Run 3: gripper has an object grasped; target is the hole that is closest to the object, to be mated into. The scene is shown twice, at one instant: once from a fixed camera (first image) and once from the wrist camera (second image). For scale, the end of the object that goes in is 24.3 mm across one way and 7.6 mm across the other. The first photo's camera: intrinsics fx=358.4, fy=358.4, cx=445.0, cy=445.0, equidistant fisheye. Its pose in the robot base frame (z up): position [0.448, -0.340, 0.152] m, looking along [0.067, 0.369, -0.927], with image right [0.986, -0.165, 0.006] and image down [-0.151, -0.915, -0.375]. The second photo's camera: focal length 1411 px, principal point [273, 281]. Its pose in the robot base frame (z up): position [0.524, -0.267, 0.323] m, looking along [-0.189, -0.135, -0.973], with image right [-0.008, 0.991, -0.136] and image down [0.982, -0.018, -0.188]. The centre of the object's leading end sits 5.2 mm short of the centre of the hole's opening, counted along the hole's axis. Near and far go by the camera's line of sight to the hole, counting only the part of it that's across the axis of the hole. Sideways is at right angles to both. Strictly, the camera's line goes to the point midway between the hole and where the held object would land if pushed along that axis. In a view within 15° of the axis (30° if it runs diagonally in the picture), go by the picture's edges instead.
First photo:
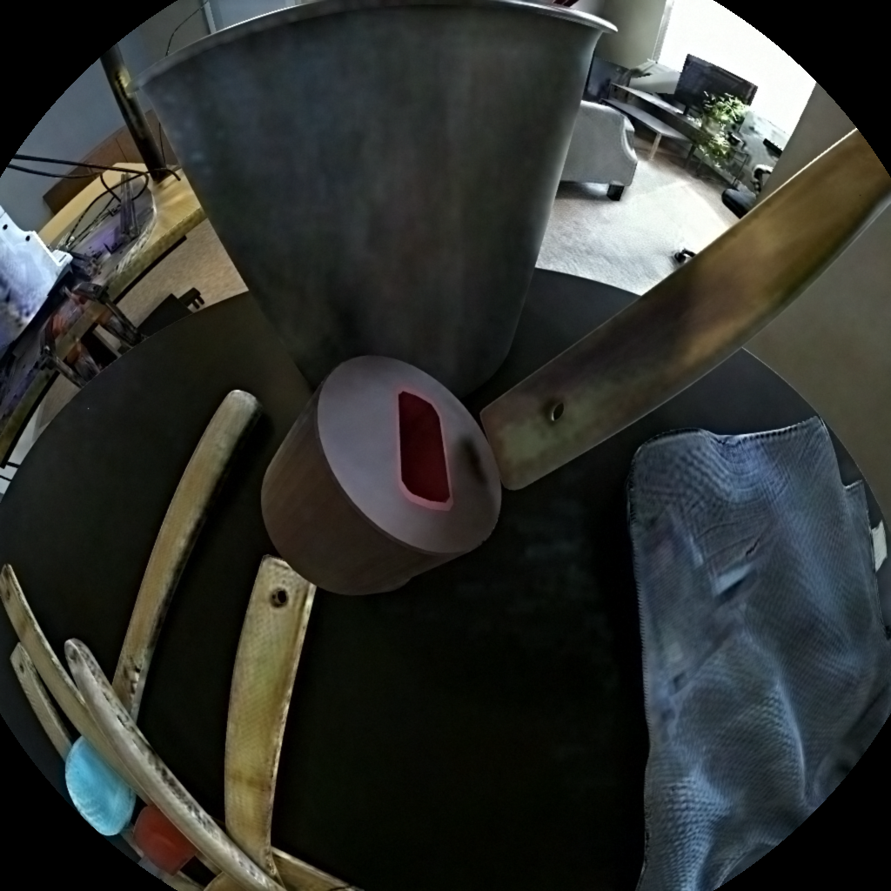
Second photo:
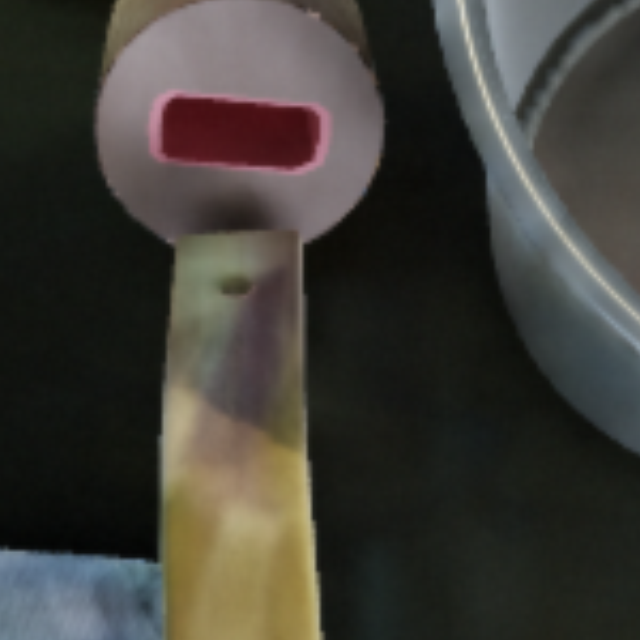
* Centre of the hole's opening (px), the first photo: [422, 443]
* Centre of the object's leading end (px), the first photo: [496, 451]
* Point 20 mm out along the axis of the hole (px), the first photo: [483, 392]
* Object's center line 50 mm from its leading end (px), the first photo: [661, 333]
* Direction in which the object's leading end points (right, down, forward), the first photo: [-0.64, 0.50, 0.58]
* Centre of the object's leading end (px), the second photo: [238, 243]
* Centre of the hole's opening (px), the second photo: [239, 133]
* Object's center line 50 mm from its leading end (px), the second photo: [241, 398]
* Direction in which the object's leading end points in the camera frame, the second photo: [-0.03, -0.51, 0.86]
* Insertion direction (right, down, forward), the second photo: [-0.04, -0.52, 0.86]
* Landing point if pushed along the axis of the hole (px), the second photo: [238, 229]
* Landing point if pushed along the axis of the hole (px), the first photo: [482, 461]

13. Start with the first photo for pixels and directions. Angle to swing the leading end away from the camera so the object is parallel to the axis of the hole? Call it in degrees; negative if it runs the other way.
0

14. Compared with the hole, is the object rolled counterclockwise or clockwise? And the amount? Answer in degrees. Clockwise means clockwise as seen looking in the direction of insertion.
Counterclockwise, 10°

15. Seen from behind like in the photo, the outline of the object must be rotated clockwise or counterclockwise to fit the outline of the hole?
clockwise

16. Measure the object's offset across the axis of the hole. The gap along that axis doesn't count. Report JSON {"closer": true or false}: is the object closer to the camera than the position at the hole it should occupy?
{"closer": false}
